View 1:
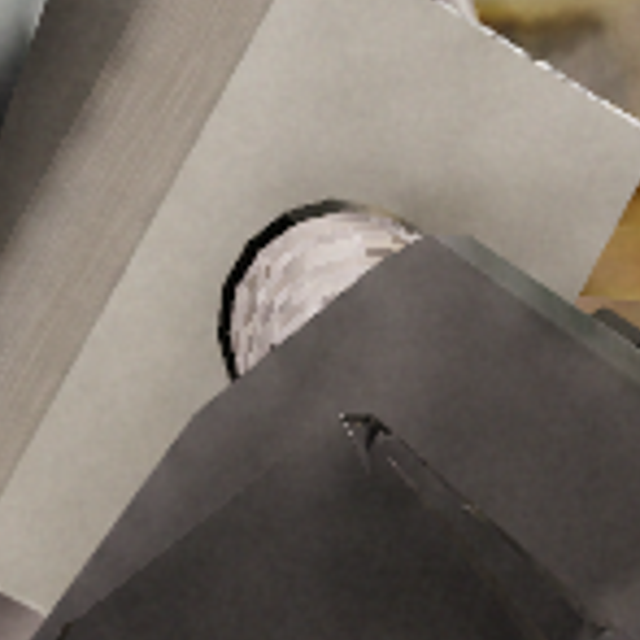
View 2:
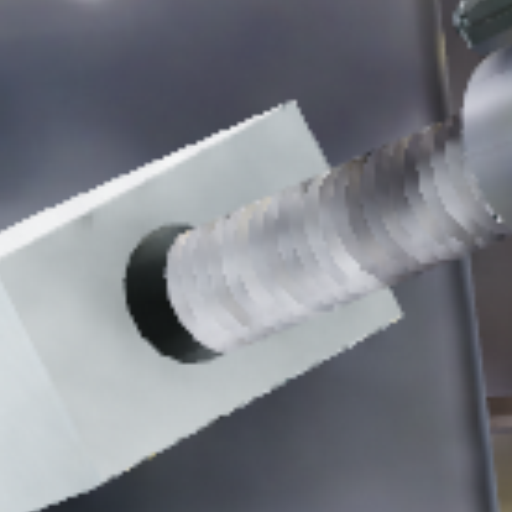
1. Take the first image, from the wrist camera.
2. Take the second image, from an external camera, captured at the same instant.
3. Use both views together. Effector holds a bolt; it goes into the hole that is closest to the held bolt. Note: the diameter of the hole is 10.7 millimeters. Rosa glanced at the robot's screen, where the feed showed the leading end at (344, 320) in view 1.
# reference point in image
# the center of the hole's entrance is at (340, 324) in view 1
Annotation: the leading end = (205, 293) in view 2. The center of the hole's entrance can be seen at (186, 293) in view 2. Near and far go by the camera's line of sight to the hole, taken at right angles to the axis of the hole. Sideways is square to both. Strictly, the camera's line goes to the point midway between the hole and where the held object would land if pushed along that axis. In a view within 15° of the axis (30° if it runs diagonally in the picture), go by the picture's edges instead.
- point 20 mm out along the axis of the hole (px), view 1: (474, 356)
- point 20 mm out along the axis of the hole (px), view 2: (323, 236)
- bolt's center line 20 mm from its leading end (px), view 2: (389, 215)
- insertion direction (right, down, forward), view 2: [-0.46, 0.19, 0.87]
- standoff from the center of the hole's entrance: 2.4 mm
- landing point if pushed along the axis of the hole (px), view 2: (188, 300)
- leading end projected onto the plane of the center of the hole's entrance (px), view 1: (331, 317)
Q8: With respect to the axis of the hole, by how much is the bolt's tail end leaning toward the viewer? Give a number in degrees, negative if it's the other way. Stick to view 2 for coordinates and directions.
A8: -14
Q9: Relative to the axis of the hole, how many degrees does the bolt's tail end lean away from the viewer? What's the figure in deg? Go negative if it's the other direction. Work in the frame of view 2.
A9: 14
